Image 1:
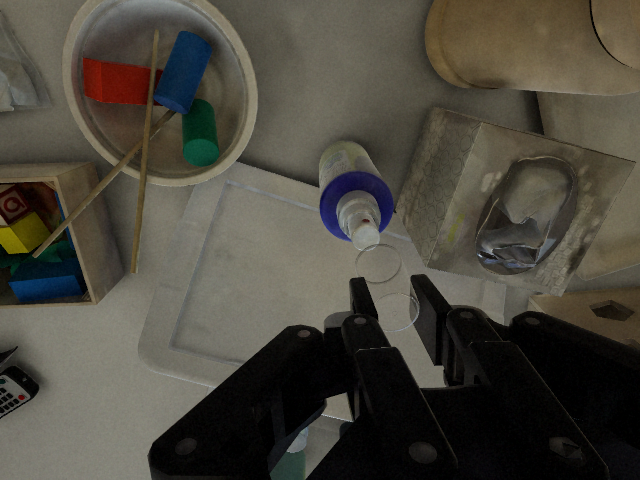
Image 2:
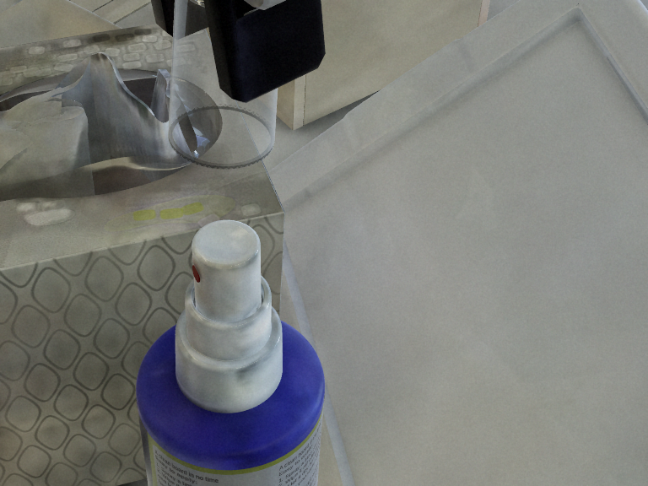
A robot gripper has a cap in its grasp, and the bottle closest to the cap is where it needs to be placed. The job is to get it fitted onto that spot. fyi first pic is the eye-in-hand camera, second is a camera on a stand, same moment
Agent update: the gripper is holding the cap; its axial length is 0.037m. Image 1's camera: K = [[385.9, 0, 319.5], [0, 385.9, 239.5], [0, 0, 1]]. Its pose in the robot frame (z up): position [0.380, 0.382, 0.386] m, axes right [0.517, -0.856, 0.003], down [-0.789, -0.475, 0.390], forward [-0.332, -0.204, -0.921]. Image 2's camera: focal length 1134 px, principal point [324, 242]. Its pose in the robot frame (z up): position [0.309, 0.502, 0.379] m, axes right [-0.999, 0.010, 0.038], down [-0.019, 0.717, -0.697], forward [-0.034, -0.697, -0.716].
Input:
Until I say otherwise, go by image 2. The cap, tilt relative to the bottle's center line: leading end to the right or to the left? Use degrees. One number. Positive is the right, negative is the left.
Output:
-4
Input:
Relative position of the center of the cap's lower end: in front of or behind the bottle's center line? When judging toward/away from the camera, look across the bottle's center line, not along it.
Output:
behind
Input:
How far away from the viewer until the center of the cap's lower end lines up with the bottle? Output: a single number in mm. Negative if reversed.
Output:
-3.0
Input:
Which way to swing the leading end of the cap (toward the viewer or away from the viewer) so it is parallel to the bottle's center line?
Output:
away
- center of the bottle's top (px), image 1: [365, 238]
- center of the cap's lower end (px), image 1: [378, 264]
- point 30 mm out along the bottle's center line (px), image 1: [372, 262]
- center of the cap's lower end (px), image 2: [221, 136]
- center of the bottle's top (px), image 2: [226, 241]
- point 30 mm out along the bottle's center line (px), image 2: [222, 144]
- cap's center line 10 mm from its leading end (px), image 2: [223, 98]
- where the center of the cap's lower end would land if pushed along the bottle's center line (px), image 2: [225, 232]
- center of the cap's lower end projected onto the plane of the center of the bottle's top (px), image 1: [370, 240]
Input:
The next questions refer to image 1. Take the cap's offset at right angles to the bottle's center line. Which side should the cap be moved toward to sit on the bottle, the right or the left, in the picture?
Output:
left
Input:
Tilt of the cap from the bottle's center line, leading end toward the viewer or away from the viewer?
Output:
toward
